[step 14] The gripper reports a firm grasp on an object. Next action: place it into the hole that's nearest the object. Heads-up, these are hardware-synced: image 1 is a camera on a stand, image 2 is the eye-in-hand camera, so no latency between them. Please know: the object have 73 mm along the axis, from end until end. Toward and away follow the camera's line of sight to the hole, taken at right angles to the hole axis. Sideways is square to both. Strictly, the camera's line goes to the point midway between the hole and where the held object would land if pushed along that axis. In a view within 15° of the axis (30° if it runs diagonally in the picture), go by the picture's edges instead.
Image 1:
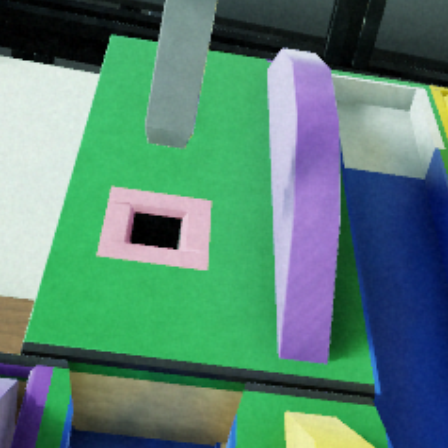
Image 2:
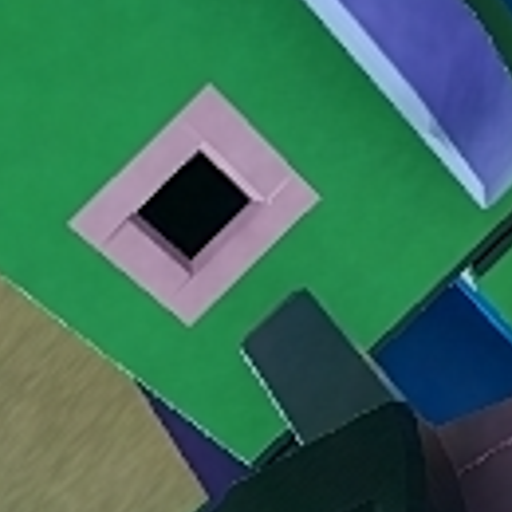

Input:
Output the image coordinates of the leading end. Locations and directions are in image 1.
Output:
(167, 140)

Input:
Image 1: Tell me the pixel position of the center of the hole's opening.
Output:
(157, 226)

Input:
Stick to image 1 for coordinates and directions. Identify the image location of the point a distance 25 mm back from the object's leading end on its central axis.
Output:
(187, 25)

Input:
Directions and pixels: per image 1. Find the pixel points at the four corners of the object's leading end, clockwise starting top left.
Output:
(148, 130), (188, 136), (186, 150), (145, 144)

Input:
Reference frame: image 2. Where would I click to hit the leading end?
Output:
(290, 333)

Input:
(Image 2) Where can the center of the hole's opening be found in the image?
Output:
(198, 210)

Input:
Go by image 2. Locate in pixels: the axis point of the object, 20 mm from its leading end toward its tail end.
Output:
(343, 404)

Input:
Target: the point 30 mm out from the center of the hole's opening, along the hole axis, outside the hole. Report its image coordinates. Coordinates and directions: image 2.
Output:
(298, 333)

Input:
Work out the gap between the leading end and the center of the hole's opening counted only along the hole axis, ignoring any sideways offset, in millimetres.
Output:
25.7 mm

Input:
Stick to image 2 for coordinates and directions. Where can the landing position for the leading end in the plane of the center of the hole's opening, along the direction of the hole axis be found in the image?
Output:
(206, 228)

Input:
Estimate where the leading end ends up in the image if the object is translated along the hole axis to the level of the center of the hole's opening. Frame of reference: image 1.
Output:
(151, 234)

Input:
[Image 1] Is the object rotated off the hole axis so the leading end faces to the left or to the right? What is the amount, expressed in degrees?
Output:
0 degrees

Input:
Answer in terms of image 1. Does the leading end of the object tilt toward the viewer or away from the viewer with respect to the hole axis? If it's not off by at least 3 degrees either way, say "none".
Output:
toward

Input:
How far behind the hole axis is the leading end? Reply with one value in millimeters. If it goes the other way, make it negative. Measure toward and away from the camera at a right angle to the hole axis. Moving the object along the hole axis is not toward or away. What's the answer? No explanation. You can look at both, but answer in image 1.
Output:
-2.9

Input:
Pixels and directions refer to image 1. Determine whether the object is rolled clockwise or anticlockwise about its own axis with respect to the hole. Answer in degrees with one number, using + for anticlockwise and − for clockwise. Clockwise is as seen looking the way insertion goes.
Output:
-1

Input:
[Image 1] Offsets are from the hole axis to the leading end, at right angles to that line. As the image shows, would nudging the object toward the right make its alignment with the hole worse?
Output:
No

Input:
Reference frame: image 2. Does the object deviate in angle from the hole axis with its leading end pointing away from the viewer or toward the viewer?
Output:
away
